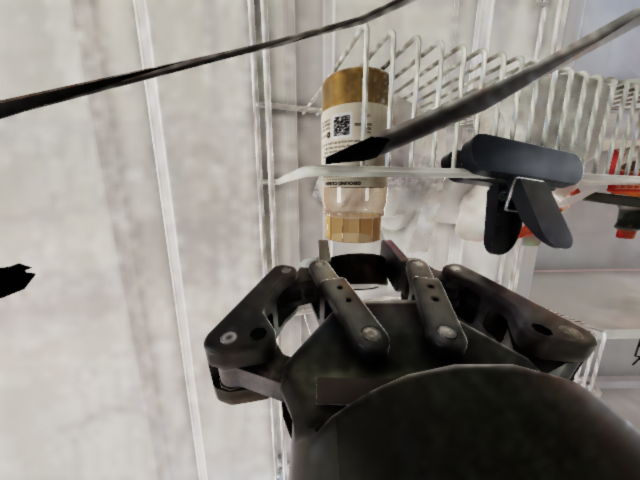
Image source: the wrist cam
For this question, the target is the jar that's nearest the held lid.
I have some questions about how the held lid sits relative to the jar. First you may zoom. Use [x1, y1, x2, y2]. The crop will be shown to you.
[300, 210, 420, 330]
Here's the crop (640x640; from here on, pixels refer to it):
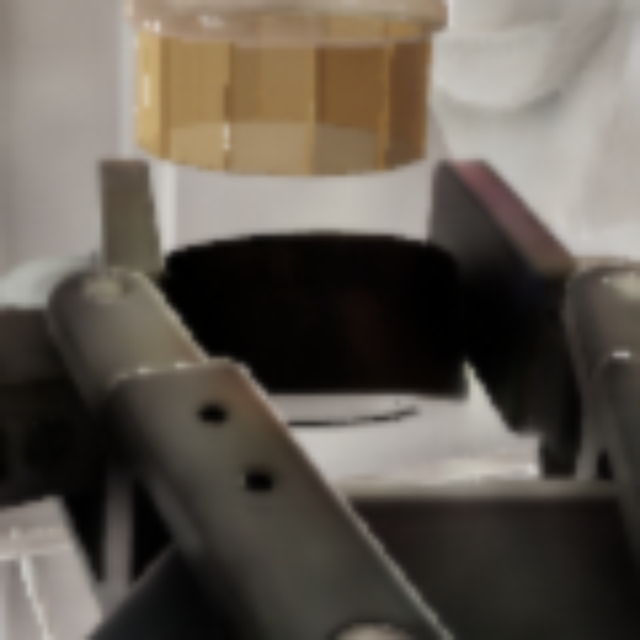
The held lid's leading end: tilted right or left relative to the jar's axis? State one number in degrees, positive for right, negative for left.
-4.8
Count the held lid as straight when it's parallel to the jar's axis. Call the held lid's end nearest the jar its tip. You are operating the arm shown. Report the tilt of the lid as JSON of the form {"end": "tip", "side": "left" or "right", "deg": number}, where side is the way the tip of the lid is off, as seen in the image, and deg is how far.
{"end": "tip", "side": "left", "deg": 4.8}
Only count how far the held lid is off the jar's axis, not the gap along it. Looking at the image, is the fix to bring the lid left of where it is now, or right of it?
The fix is to bring it left.
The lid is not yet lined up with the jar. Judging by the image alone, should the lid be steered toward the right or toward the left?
Toward the left
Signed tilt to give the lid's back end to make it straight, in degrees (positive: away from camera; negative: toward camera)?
+30.4°
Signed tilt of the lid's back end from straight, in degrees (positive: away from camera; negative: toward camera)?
-30.4°
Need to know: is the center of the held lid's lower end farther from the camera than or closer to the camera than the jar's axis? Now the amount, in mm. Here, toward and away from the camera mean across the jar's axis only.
Hard to tell from this view: somewhere between 8.0 mm closer and 8.0 mm farther. A closer look or another angle would help.
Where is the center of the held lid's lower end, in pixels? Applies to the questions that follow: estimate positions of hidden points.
(294, 272)
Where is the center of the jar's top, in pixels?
(280, 145)
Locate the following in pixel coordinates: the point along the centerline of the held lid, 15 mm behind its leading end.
(300, 379)
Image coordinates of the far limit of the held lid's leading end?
(298, 304)
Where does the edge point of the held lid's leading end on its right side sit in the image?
(457, 266)
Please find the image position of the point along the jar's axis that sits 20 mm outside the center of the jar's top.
(275, 287)
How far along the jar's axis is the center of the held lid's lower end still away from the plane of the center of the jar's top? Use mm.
18.7 mm
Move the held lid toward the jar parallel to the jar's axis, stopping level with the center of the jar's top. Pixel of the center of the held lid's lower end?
(298, 141)
